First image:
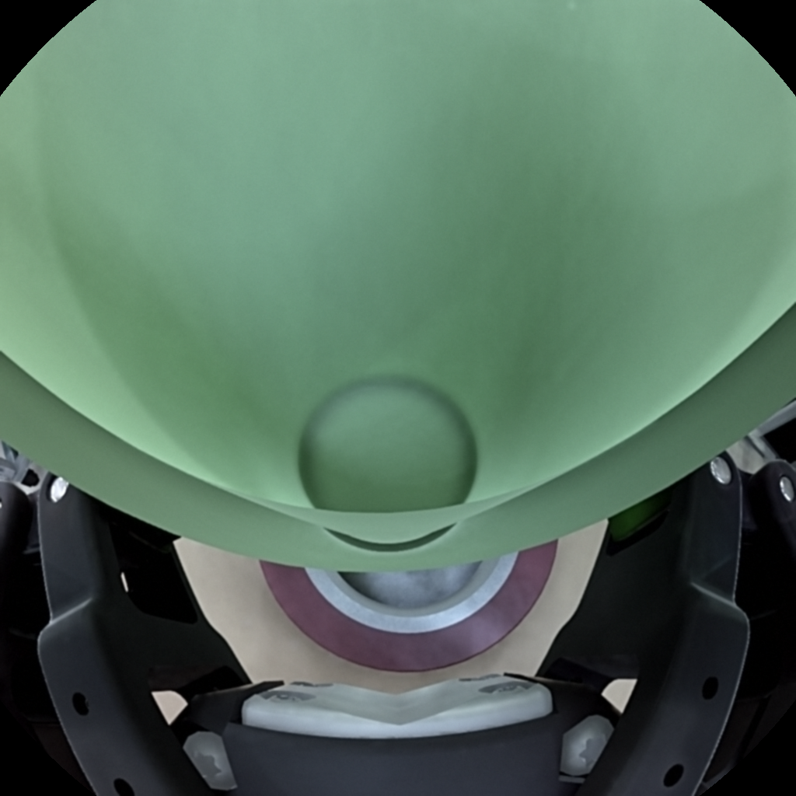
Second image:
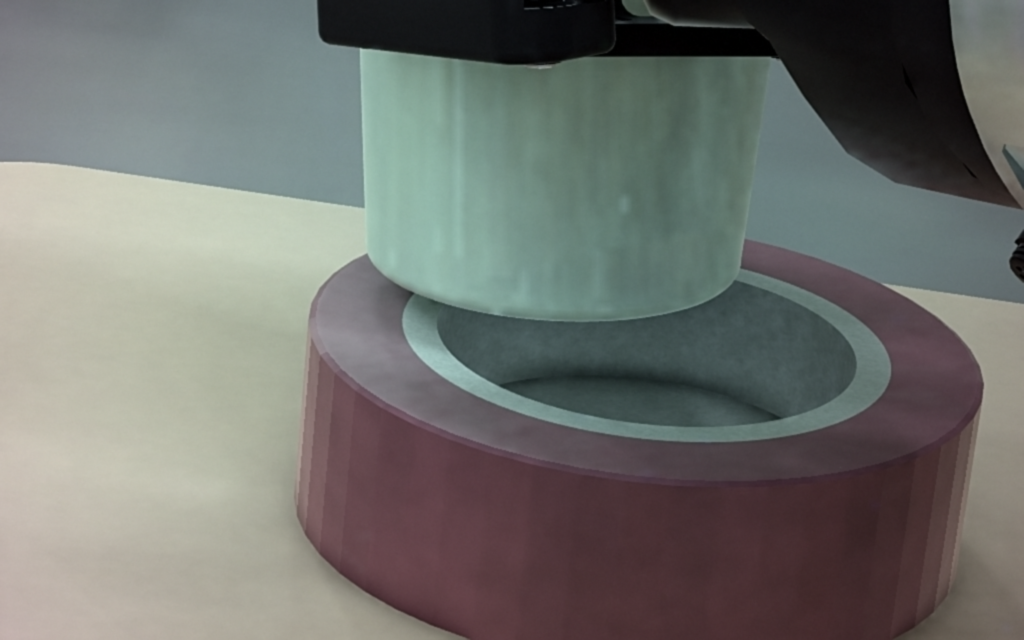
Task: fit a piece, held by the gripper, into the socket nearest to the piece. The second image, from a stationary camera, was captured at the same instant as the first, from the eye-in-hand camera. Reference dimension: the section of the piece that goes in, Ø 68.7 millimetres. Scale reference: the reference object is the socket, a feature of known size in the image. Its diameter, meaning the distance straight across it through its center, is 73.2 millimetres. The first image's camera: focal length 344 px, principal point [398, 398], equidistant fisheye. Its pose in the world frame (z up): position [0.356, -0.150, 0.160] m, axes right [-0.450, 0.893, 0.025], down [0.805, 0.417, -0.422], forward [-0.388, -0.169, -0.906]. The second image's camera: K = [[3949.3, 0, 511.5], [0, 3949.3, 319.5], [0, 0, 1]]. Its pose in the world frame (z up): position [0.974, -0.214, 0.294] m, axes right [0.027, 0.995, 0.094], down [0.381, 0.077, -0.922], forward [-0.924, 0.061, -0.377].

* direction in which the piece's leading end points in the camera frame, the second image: [-0.05, 0.94, 0.32]
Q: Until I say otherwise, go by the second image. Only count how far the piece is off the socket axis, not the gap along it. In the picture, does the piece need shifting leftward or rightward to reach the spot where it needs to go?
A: It needs shifting rightward.
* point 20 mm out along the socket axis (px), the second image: [659, 232]
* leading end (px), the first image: [387, 459]
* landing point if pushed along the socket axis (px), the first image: [387, 464]
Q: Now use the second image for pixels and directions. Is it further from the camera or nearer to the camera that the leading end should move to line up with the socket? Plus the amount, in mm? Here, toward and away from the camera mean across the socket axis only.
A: nearer, 13 mm
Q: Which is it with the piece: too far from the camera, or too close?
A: Too far from the camera, 13 mm.
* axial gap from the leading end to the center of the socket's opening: 7 mm
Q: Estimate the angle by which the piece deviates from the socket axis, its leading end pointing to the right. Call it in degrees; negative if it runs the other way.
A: 3
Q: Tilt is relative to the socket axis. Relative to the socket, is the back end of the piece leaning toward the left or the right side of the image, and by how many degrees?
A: Toward the left side, 3 degrees
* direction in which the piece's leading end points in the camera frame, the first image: [-0.02, 0.49, 0.87]
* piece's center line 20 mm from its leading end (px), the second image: [558, 156]
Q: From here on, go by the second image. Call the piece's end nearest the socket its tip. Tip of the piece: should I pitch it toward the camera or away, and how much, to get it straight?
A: Away, 3°
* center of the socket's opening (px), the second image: [646, 340]
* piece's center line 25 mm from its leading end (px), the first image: [386, 431]
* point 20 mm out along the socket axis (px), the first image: [414, 512]
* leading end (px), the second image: [552, 264]
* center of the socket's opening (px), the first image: [410, 518]
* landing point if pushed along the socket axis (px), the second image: [548, 301]
